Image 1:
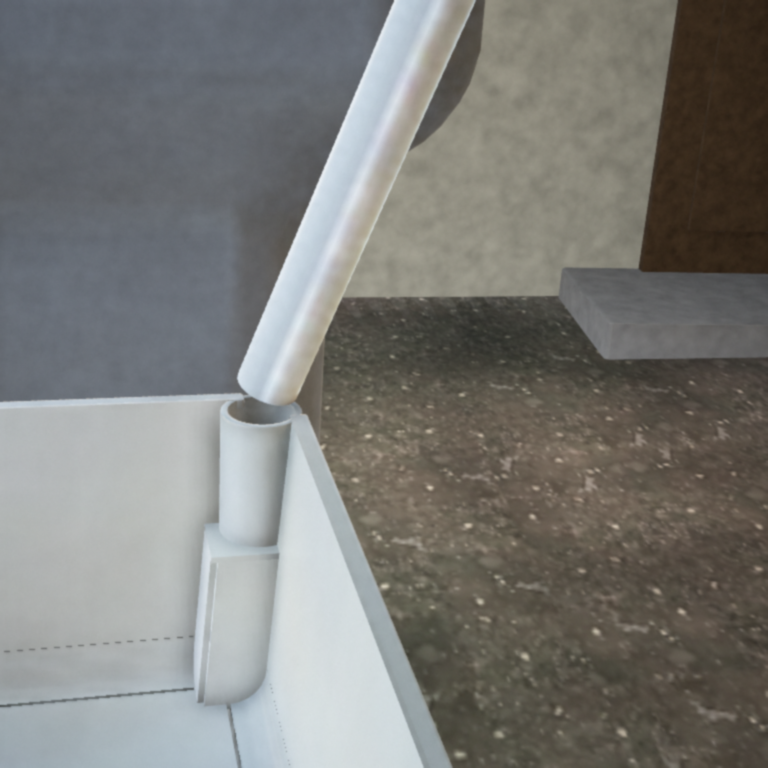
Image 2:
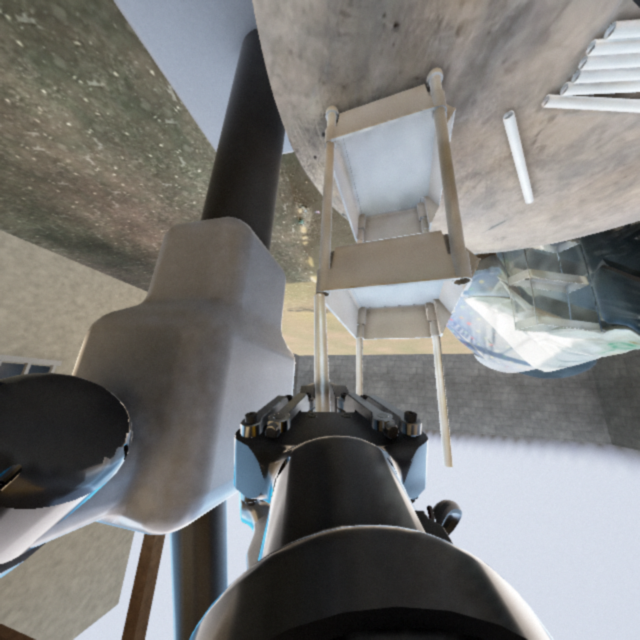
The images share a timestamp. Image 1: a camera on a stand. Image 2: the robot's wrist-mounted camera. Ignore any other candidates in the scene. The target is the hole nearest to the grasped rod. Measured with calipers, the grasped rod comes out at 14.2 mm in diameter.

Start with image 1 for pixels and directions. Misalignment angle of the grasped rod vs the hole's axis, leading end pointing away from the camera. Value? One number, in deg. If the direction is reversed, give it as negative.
8
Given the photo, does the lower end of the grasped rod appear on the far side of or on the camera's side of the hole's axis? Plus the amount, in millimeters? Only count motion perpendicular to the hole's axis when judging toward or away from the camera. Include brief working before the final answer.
Image 1: leading end at [266, 387], hole at [261, 409]
Image 2: leading end at [319, 296], hole at [323, 294]
Let g be the gap along the axis, d the offset away from image 1's camera, and s the offset to the right in image 1
s ≈ 1.1 mm
In image 1 it looks 5.2 mm out along the axis: 0.91 g + 0.41 d = 5.2
In image 2 it looks -4.1 mm across the axis (right is positive): -0.98 d - 0.19 s = -4.1
Solving: g = 3.9 mm, d = 4.0 mm
Answer: Far side, 4.0 mm
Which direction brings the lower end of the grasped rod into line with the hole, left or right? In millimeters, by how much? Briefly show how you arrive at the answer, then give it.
Leading end at [266, 387], hole at [261, 409]
Gap along the axis ≈ 3.8 mm
Pushed straight in, it lands at [266, 402]
Its miss has a component of 4.7 px right
Scale that way ≈ 4.45 px/mm
Offset = 4.7 / 4.45 = 1.1 mm
Answer: Left, 1.1 mm
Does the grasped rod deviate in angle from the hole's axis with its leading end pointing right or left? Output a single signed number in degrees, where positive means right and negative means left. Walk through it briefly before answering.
Leading end at [266, 387]
50 mm back along its center line: [350, 194]
If it were straight, that would be at [272, 169]
The difference has a component of 77.9 px right
At about 4.79 px/mm, that's 77.9 / 4.79 = 16.3 mm
Its back end leans asin(16.3 / 50) = 19° that way, so its leading end points left
Answer: -19
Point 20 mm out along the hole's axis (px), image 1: [263, 326]
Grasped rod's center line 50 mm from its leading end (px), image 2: [320, 329]
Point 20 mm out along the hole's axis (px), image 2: [322, 309]
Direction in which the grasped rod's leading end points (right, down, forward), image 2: [-0.02, -0.80, 0.60]
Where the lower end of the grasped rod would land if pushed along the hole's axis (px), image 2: [319, 293]
